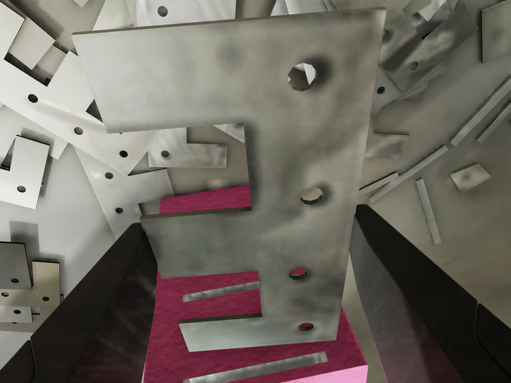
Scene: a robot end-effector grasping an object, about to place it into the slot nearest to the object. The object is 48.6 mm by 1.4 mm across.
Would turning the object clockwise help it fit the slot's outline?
No.

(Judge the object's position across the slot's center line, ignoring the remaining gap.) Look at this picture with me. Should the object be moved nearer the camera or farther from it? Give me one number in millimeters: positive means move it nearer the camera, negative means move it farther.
-7.2 mm

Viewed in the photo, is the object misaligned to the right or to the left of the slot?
Right

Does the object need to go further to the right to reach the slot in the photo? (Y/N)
N

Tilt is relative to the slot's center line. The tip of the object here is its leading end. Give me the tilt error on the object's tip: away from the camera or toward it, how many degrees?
Away from the camera, 6.8°

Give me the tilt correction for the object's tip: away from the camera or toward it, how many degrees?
Toward the camera, 6.8°
